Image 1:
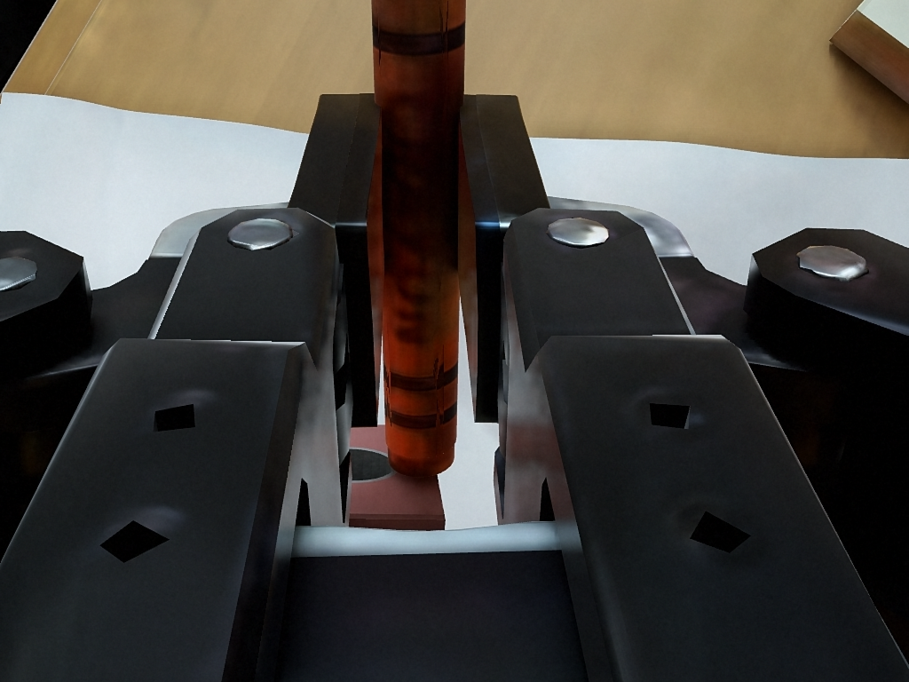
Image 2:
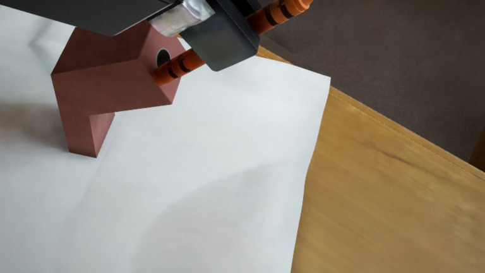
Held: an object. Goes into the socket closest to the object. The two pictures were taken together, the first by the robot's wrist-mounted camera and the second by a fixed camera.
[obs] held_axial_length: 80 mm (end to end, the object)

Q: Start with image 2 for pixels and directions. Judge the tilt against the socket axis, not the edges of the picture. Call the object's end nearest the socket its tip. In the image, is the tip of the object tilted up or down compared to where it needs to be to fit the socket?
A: down
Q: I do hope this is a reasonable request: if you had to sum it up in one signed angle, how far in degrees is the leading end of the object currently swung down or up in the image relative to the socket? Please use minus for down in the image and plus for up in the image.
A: -15°
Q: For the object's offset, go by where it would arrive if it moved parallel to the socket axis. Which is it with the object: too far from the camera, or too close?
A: Too close to the camera, 8 mm.
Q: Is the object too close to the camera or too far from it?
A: Too close
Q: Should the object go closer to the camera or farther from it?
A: Farther
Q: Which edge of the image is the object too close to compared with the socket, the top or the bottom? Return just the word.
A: bottom
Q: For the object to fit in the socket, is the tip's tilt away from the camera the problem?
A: Yes
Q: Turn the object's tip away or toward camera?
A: toward
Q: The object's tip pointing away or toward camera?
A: away
